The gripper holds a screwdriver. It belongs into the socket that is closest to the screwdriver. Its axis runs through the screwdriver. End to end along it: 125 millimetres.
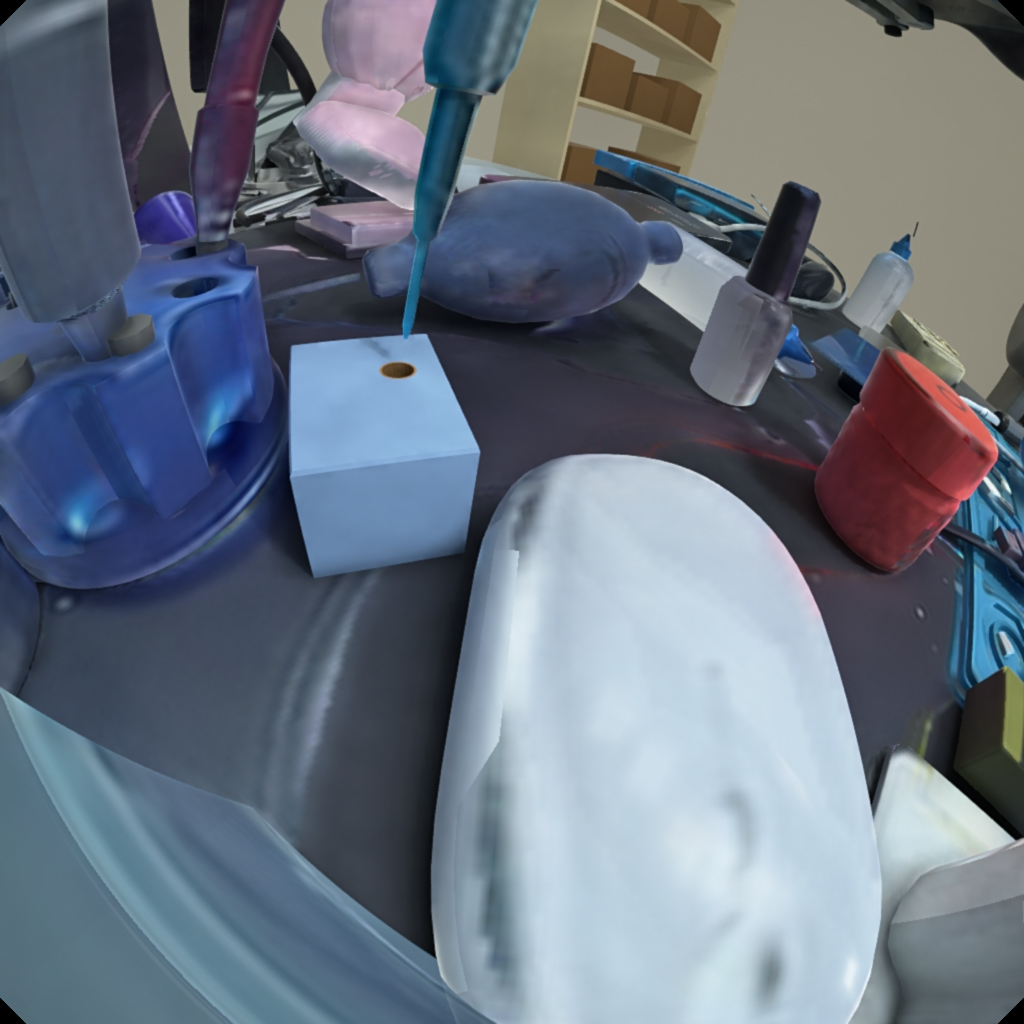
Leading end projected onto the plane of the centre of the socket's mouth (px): (404, 364)

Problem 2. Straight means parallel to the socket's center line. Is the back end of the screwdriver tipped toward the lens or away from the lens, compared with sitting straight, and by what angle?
Away from the lens, 2.3°

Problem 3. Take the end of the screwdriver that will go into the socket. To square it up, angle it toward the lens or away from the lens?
Away from the lens
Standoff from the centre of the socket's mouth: 5.4 mm

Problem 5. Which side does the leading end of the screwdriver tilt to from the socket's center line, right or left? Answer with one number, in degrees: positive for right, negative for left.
-5.7

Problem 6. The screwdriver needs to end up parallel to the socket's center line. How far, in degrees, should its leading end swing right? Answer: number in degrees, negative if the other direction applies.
5.7
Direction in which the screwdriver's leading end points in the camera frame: [-0.26, 0.70, 0.67]
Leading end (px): (405, 338)
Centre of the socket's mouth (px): (397, 370)

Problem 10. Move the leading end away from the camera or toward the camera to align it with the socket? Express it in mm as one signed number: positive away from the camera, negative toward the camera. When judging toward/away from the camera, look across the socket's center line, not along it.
-1.8

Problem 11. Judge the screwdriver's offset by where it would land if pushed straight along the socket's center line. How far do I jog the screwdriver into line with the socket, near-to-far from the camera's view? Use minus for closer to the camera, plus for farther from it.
-1.8 mm
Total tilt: 6.1 degrees
